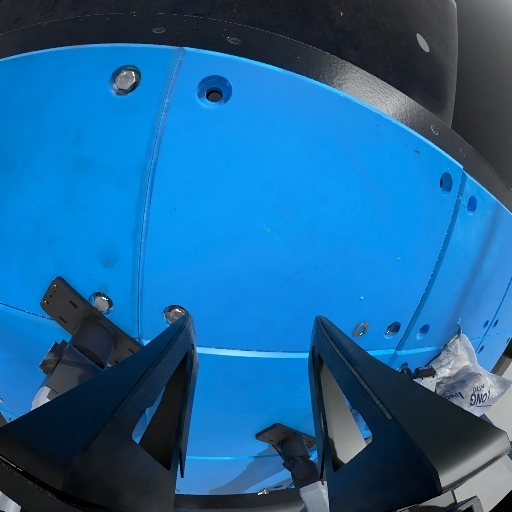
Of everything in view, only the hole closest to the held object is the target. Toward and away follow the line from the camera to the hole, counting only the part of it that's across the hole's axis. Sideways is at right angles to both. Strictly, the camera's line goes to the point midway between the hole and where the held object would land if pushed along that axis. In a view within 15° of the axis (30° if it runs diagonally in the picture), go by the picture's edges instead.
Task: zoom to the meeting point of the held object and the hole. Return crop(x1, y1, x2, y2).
crop(340, 320, 440, 420)
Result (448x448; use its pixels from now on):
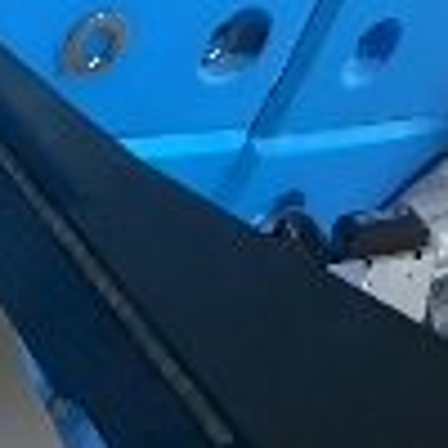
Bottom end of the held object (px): (277, 222)
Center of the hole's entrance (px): (276, 218)
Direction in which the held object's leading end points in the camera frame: [0.02, -0.56, 0.83]
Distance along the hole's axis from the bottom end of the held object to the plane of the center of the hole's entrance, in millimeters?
Unclear from this far: about 0 to 41 mm. A closer look would help.
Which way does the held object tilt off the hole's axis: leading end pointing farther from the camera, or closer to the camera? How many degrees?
1.9° closer
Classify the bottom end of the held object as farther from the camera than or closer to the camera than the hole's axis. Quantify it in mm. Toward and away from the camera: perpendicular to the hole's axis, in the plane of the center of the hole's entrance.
Hard to tell from this view: somewhere between 13 mm closer and 12 mm farther. A closer look or another angle would help.
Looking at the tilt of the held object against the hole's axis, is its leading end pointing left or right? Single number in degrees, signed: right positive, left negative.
17.7
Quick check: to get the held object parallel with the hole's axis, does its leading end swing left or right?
Left
